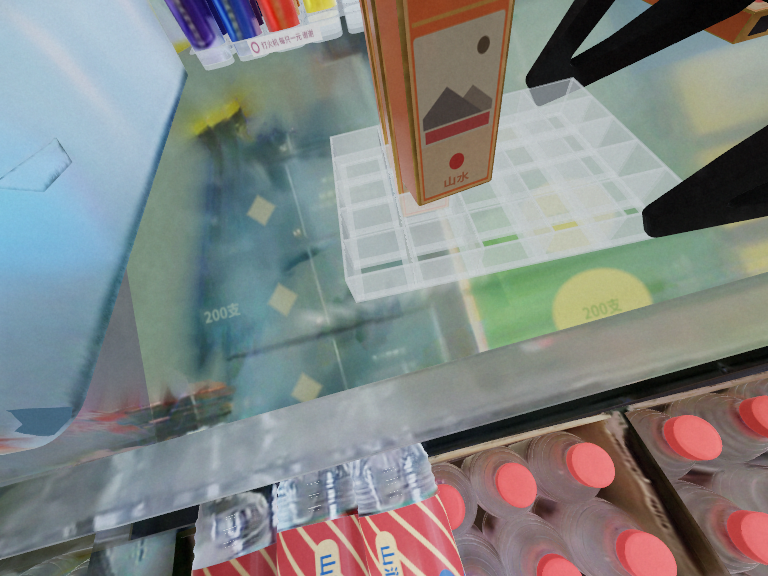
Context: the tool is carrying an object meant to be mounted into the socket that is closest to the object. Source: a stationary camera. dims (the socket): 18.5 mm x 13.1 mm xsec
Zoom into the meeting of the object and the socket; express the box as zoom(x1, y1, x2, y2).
zoom(250, 0, 650, 400)
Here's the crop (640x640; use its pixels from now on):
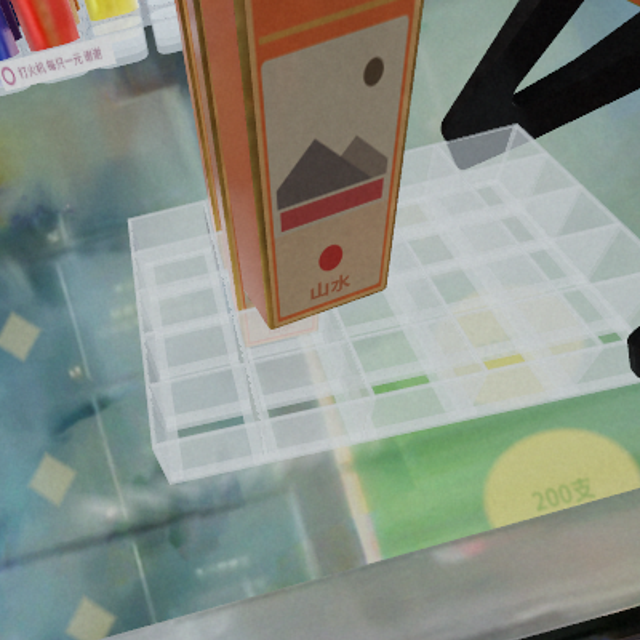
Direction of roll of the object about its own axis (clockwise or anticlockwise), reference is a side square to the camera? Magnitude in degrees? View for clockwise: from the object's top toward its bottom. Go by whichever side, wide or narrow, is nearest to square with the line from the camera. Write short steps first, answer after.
Across its bottom, its midline runs from (255, 310) to (368, 270)
Square to the camera, that would run from (251, 295) to (375, 285)
So it's rolled about 24° anticlockwise
So: anticlockwise, 24°
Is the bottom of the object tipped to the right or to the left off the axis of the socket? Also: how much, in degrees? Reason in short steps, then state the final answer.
Bottom at (312, 290)
30 mm back along its center line: (308, 14)
If it were straight, that would be at (320, 22)
The difference has a component of 11.9 px to the left
At about 11.22 px/mm, that's 11.9 / 11.22 = 1.1 mm
Its top leans asin(1.1 / 30) = 2° that way, so its bottom points to the right
So: right, 2°
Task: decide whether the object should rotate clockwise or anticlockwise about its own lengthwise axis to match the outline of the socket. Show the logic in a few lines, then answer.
Across its bottom, its midline runs from (255, 310) to (368, 270)
Matched to the socket, that would run from (252, 305) to (372, 276)
So it's rolled about 9° anticlockwise
So: clockwise
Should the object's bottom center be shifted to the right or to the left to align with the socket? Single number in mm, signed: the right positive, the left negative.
-0.4
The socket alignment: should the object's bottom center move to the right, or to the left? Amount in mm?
left, 0.4 mm
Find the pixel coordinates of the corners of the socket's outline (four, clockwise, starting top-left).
(249, 363), (347, 341), (370, 395), (264, 418)
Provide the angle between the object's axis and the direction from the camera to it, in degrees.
54°
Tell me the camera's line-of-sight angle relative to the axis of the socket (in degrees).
40°
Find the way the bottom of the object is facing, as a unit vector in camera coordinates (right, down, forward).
[0.17, 0.58, 0.80]
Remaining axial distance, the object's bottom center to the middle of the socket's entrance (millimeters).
20.0 mm
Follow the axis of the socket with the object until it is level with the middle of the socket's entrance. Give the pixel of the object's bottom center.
(309, 380)
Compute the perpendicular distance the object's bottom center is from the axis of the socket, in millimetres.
0.6 mm
